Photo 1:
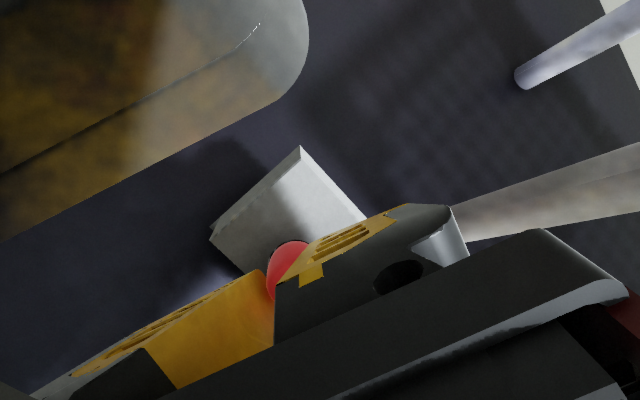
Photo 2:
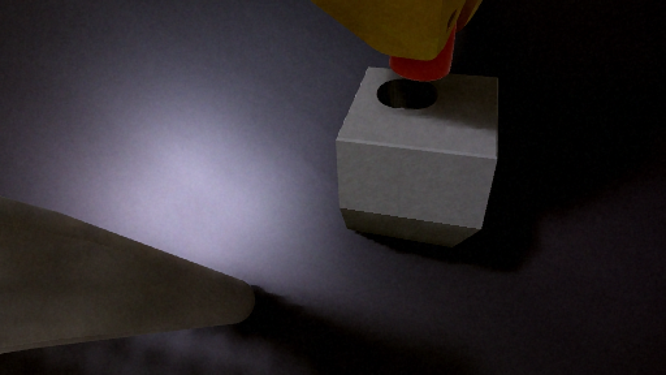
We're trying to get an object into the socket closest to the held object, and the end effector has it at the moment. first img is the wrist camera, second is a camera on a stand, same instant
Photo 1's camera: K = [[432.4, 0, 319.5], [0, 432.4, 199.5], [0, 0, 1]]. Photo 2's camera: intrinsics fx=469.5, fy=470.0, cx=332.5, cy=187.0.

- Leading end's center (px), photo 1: (296, 266)
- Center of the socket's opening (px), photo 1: (295, 265)
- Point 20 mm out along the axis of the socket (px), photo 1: (295, 295)
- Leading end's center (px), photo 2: (419, 66)
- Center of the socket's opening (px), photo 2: (407, 93)
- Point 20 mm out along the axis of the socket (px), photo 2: (411, 24)
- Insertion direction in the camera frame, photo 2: [0.05, 0.75, 0.66]
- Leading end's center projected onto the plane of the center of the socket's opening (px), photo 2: (416, 100)
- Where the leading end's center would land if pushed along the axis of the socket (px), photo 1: (296, 252)
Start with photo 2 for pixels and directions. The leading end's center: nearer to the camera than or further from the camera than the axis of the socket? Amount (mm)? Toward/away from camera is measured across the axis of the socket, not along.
Nearer, 3.6 mm
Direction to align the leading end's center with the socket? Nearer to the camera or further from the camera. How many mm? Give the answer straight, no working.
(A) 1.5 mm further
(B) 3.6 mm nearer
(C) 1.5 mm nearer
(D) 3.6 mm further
D
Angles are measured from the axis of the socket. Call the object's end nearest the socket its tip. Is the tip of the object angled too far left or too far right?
Too far left
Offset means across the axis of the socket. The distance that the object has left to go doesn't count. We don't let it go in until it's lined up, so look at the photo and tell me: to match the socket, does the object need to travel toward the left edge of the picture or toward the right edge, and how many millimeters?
Toward the left edge, 2.7 mm
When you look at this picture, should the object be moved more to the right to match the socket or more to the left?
left
